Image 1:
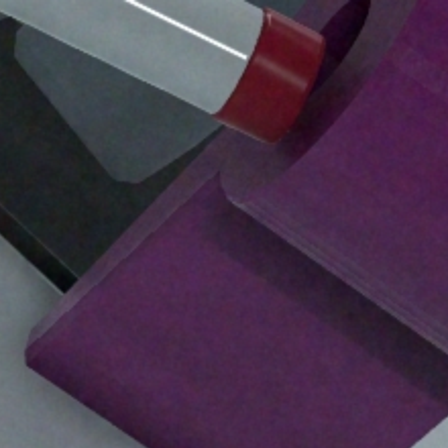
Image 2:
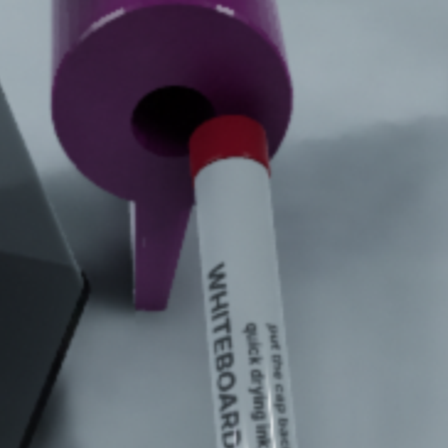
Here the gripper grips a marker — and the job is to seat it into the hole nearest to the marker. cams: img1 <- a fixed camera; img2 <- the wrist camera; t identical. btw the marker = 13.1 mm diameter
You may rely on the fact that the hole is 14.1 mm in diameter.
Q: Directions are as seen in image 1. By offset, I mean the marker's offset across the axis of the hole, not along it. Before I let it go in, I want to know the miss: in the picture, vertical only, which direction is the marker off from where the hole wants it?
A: Down

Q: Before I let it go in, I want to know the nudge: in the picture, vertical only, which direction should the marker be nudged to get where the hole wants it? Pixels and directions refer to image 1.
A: Up

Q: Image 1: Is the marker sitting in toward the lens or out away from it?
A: in

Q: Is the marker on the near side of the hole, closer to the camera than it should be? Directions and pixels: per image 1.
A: Yes

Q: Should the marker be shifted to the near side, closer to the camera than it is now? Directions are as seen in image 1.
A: No

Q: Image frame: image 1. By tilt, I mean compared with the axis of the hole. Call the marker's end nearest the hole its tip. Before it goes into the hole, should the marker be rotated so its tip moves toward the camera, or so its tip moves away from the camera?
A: It should be rotated so its tip moves away from the camera.

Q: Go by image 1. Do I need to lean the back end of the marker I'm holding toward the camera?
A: Yes.

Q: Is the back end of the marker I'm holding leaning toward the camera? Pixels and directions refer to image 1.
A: No.

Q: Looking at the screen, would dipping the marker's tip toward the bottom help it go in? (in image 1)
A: Yes

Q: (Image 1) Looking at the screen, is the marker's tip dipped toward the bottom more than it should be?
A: No
